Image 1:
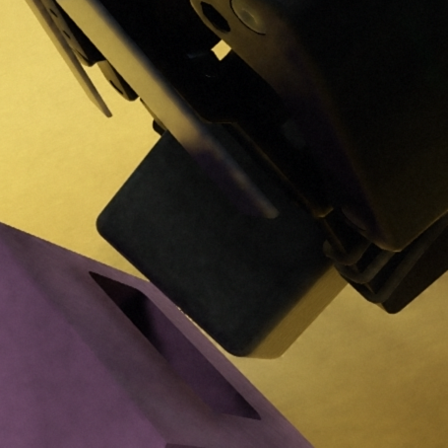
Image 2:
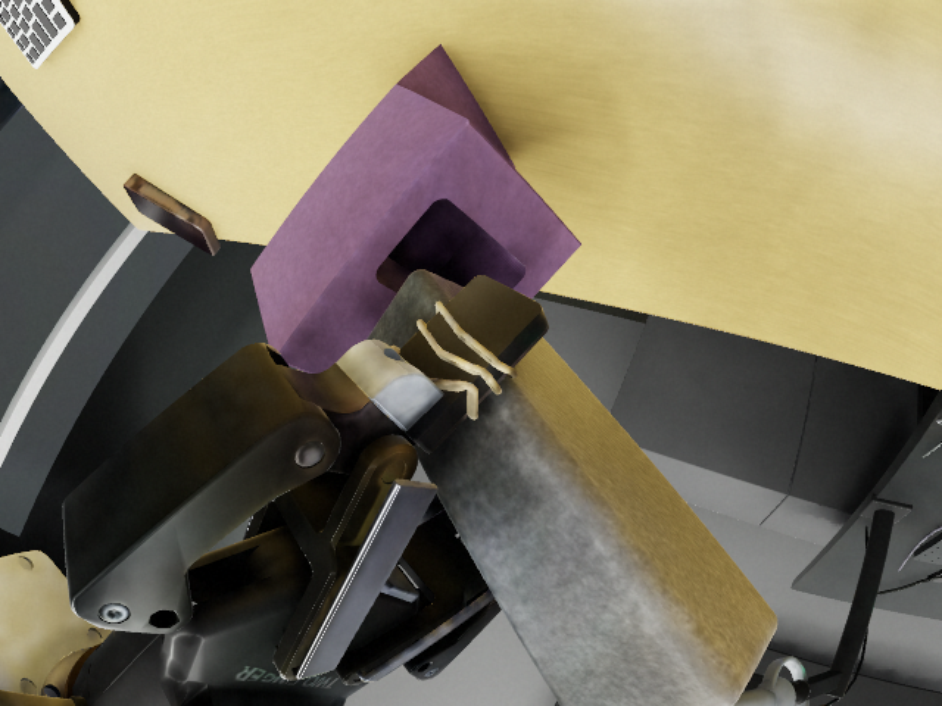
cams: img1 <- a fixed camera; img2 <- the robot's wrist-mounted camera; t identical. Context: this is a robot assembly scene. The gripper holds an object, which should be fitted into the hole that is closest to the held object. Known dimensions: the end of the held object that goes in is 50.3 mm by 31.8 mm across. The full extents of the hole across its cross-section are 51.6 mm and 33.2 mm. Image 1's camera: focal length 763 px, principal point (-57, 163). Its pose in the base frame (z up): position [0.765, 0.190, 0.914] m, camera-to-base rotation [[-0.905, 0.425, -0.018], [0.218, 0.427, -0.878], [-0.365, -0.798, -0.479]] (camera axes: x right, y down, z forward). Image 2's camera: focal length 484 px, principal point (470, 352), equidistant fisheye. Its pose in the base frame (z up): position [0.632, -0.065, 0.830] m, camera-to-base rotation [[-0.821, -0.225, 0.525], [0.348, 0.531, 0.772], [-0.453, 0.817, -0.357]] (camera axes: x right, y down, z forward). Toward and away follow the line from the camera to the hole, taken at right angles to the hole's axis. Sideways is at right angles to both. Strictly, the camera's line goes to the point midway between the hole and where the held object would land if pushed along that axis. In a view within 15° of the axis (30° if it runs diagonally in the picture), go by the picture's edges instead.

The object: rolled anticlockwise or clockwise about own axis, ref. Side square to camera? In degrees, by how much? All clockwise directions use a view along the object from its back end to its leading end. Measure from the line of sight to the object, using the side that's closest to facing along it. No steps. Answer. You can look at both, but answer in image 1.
clockwise, 19 deg
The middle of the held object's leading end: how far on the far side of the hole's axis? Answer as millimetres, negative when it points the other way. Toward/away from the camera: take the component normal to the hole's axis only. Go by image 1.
-12.9
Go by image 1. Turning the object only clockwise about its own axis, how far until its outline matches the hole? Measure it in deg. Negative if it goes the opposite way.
8
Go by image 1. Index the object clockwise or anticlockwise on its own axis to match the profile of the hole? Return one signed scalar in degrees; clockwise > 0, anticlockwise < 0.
8
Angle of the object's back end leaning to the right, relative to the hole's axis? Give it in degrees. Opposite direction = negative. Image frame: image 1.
-1
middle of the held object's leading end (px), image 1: (177, 294)
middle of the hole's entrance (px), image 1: (171, 342)
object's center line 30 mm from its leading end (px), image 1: (255, 203)
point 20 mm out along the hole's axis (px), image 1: (221, 287)
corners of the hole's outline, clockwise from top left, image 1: (83, 268), (141, 290), (266, 421), (211, 411)
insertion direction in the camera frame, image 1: [-0.58, 0.78, 0.23]
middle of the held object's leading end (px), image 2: (444, 327)
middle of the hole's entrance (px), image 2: (457, 272)
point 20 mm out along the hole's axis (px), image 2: (486, 306)
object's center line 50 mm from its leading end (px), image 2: (526, 443)
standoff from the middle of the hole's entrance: 13.3 mm
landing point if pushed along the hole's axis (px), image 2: (427, 304)
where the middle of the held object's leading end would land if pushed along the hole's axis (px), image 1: (143, 332)
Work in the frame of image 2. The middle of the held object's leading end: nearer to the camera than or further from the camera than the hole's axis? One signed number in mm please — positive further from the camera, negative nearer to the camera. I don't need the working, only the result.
2.7
